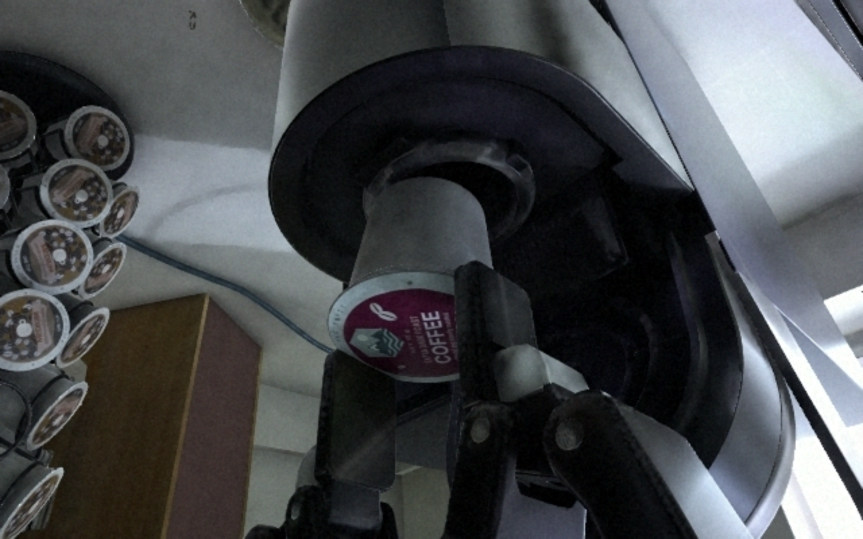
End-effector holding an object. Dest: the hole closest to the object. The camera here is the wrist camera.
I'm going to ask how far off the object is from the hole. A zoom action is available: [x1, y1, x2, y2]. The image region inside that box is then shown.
[240, 110, 570, 440]
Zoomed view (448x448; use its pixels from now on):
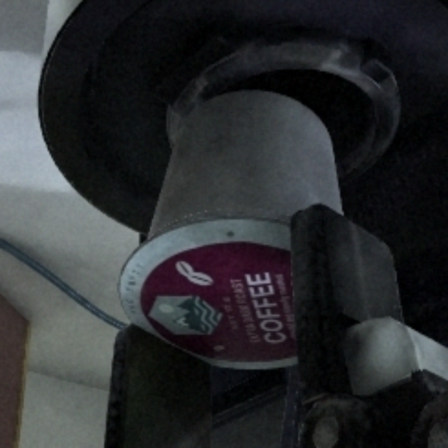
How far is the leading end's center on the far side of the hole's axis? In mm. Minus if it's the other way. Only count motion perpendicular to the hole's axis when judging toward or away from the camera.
-3.2
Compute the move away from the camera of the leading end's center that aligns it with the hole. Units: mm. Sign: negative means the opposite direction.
3.2
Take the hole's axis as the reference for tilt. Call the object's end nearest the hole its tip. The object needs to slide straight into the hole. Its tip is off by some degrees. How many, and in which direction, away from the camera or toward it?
8 degrees, away from the camera.
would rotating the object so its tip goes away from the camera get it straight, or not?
no
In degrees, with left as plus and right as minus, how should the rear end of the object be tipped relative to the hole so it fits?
-6°
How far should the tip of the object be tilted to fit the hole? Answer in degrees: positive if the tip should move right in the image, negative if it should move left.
-6°
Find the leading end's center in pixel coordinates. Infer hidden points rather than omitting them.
(254, 150)
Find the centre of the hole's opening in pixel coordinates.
(286, 138)
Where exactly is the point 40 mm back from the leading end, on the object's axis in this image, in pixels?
(245, 284)
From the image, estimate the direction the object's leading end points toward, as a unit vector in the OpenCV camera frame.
[0.04, -0.74, 0.68]
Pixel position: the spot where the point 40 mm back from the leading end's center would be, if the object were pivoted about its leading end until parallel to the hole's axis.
(268, 297)
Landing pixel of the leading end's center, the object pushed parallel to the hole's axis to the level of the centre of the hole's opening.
(252, 133)
